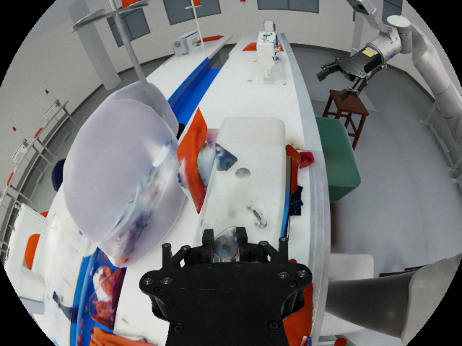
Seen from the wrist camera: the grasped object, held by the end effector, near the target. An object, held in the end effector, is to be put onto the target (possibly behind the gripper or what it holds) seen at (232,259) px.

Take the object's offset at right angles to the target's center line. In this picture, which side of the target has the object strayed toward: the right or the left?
It has strayed toward the left.

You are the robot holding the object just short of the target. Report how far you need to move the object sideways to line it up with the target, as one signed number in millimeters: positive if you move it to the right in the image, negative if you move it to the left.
+3 mm

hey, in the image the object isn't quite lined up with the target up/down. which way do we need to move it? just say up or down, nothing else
down
